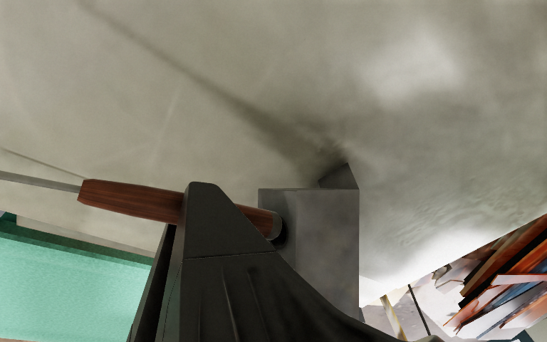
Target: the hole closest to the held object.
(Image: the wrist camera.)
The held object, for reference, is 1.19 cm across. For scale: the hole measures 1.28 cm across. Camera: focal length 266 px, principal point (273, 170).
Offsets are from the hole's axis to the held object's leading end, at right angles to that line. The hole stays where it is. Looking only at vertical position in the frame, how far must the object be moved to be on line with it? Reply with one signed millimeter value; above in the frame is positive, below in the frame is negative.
-2.5 mm

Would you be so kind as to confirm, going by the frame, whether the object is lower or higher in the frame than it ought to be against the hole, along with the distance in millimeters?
Higher, 2.5 mm

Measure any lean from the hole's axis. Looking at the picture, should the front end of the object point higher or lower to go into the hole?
higher

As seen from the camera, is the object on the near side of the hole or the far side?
near

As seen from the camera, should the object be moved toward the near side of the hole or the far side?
far
